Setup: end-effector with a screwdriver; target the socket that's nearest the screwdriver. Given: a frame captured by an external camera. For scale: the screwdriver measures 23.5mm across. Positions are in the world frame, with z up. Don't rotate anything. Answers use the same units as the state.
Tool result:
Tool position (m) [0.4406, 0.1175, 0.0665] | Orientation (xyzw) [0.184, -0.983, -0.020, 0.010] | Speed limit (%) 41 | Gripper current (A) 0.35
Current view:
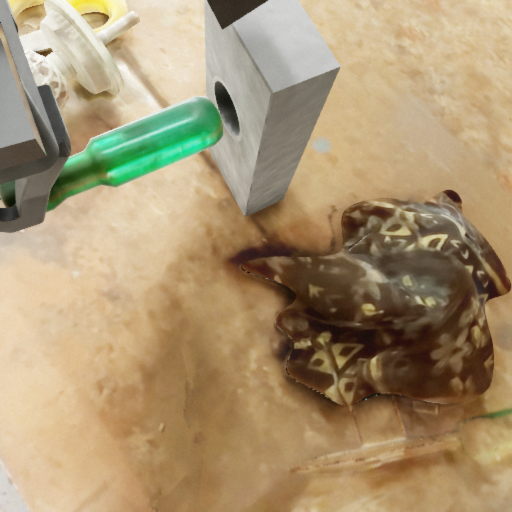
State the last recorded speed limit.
41%
